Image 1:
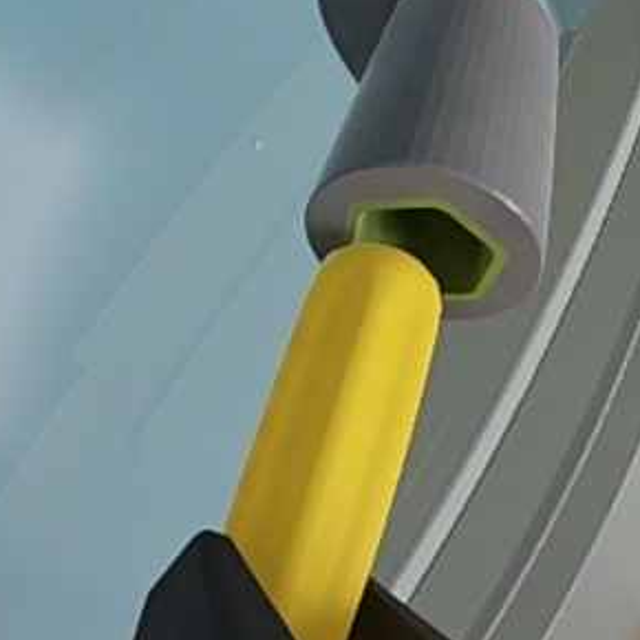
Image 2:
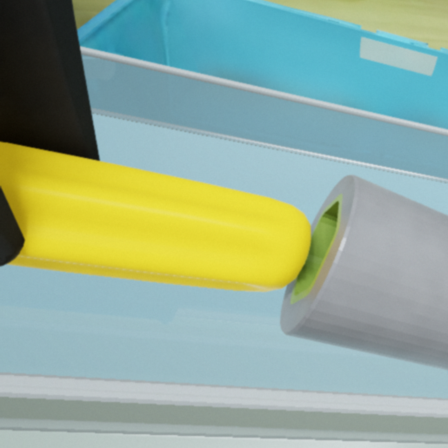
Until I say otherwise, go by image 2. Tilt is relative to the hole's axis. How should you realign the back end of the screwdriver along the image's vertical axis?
Tilt it up

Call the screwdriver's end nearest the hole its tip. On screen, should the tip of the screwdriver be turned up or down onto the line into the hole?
down

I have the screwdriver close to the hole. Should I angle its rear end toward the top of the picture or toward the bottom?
Top

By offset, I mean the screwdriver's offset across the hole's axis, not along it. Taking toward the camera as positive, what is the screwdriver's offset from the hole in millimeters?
-4 mm

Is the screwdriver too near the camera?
No

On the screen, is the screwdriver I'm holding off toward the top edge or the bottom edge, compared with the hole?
bottom

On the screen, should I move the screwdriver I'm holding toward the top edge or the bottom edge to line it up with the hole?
top
